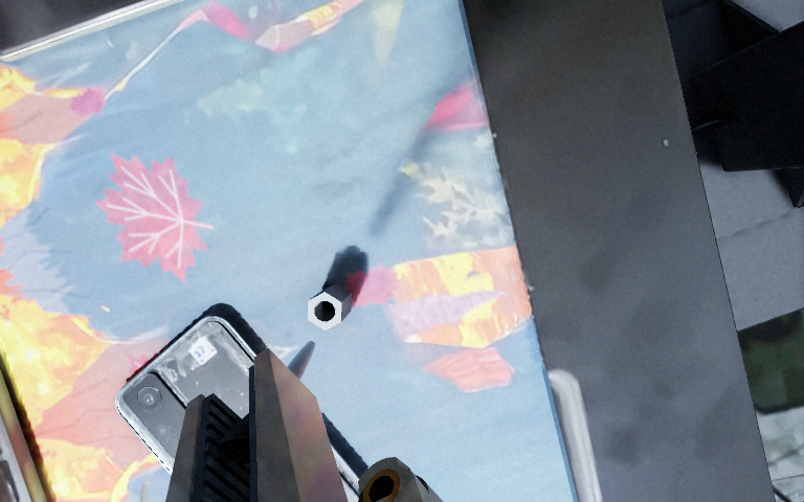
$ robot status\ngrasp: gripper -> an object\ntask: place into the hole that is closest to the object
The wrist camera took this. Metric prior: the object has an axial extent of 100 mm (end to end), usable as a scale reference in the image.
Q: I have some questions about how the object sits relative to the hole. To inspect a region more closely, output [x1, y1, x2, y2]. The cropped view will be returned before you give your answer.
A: [260, 280, 370, 390]
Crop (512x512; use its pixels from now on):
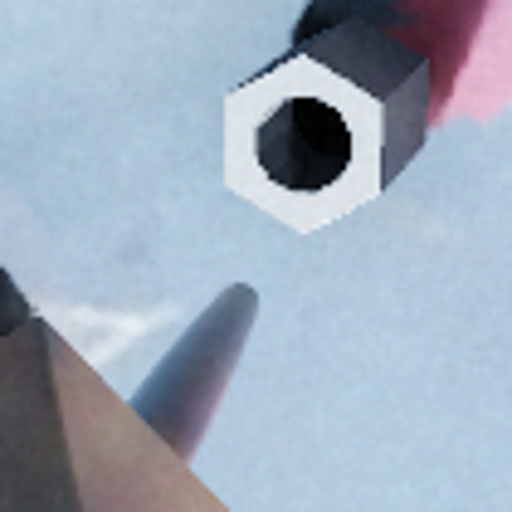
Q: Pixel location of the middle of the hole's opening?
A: (303, 144)
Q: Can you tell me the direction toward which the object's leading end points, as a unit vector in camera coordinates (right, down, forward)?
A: [-0.02, -0.06, 1.00]
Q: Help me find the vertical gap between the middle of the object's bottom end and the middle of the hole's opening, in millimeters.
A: 23
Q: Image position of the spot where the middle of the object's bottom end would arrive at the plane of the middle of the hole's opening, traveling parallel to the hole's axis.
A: (305, 234)
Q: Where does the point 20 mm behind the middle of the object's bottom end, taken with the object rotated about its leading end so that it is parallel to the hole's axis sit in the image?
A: (170, 375)
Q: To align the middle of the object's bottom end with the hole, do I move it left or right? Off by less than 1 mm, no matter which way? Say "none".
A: none
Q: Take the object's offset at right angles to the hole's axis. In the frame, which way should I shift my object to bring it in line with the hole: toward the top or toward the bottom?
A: top
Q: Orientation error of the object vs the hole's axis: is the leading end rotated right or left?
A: left
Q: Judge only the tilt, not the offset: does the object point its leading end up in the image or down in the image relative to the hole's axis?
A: down
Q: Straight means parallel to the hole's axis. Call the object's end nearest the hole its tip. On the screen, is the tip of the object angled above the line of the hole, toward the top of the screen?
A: No
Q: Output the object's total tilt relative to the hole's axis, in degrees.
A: 7
